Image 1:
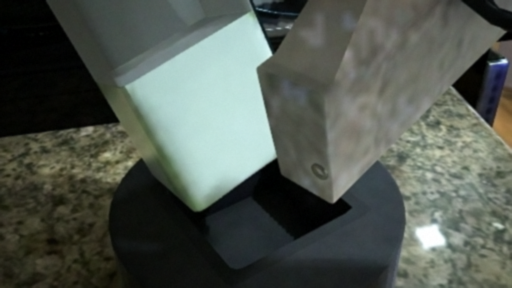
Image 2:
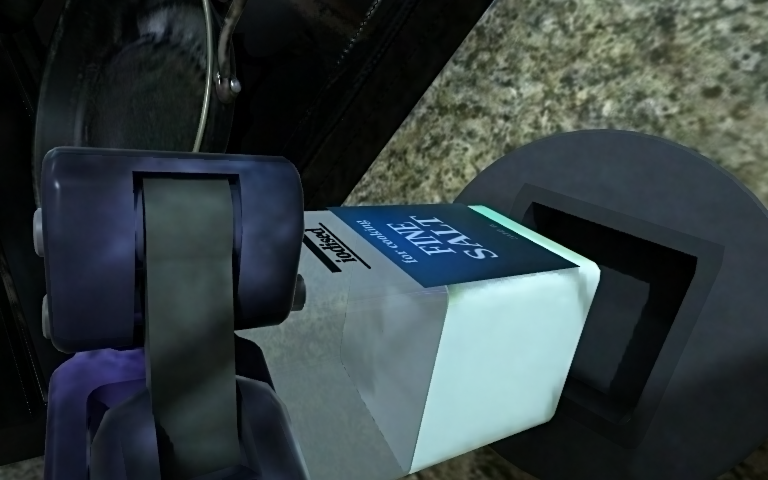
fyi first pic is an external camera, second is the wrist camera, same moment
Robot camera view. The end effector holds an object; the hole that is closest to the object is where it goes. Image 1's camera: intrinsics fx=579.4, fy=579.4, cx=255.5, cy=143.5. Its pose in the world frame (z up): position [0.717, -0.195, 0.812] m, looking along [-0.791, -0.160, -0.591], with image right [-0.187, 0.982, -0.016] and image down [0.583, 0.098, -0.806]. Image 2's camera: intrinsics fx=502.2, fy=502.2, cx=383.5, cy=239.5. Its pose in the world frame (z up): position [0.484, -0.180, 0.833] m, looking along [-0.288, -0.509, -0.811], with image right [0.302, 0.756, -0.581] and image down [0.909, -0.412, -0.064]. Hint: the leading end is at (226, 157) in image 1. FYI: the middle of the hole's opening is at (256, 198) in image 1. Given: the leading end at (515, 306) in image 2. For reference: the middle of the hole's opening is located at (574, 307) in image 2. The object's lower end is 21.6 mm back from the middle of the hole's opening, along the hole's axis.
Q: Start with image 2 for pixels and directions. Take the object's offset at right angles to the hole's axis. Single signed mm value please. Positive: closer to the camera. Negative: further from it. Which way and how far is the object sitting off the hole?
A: -19.8
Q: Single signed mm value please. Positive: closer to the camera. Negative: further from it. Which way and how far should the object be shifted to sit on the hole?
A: 19.8
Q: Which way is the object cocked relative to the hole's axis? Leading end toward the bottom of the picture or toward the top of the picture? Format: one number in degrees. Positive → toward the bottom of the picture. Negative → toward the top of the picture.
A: -2
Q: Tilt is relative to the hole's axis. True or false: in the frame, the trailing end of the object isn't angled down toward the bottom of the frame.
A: False
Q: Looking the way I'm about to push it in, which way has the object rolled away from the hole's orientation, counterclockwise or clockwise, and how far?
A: Clockwise, 2°.
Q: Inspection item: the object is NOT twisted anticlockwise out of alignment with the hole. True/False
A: True
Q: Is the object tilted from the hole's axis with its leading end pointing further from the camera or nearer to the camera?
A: Nearer
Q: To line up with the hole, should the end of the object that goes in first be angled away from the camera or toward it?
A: away
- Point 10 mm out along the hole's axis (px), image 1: (256, 185)
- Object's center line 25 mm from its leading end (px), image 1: (207, 120)
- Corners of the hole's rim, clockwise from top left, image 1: (163, 189), (273, 142), (354, 208), (234, 272)
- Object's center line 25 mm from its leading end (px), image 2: (473, 314)
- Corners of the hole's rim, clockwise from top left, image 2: (529, 200), (702, 257), (625, 429), (473, 346)
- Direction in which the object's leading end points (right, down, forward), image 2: [0.85, -0.06, 0.52]
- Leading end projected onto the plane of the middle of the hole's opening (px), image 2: (531, 304)
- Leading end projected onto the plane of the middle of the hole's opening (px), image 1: (228, 186)
